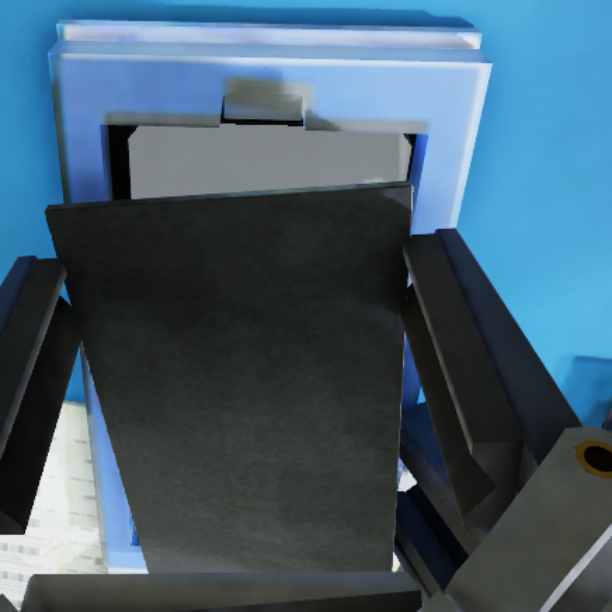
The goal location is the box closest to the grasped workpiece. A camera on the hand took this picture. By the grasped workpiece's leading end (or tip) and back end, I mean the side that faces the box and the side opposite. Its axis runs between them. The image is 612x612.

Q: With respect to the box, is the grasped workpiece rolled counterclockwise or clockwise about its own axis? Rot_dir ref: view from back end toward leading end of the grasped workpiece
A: Counterclockwise
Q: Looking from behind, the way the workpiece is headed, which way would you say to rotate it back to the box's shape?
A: Clockwise.
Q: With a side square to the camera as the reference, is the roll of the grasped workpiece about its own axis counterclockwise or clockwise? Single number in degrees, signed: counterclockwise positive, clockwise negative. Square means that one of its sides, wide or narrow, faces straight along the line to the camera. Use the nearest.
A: 4
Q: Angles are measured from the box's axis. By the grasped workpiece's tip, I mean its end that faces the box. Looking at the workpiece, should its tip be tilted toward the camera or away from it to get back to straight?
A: away
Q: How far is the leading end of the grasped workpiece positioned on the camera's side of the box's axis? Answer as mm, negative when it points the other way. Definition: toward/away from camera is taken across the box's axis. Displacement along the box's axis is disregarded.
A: -4
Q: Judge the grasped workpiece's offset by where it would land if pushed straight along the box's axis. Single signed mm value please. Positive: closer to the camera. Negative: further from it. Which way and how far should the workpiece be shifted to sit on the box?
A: 4
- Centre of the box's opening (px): [248, 377]
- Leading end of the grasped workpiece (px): [253, 448]
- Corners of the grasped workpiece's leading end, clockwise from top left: [45, 205], [411, 180], [389, 607], [159, 606]
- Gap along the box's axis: 22 mm
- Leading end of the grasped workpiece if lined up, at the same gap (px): [249, 437]
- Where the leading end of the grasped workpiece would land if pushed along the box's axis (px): [252, 387]
